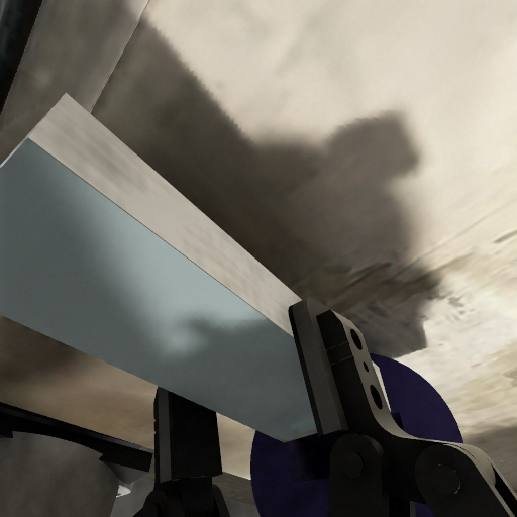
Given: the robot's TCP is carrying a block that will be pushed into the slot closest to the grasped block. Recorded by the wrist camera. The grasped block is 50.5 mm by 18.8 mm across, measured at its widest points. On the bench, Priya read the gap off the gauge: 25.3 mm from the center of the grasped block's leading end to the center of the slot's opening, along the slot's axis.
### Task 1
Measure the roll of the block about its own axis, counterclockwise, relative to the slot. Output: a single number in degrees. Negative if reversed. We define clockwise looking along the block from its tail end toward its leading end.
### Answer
1
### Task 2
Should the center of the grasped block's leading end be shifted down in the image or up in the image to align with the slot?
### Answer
down
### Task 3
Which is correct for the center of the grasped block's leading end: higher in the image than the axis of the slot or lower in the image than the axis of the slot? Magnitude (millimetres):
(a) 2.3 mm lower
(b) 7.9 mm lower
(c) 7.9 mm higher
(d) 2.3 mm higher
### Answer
c
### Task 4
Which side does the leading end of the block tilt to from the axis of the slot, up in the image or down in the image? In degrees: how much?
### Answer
up, 4°
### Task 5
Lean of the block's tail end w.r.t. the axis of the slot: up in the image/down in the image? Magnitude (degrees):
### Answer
down, 4°
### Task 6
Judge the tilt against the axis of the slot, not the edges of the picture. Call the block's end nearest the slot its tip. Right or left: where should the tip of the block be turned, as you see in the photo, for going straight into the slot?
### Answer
left
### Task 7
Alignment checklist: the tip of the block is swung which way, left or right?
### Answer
right
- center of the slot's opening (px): (345, 447)
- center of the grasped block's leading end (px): (330, 405)
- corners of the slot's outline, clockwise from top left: (289, 431), (399, 411), (413, 466), (291, 482)
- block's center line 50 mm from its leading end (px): (259, 361)
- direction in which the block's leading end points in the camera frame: [0.61, 0.54, 0.57]
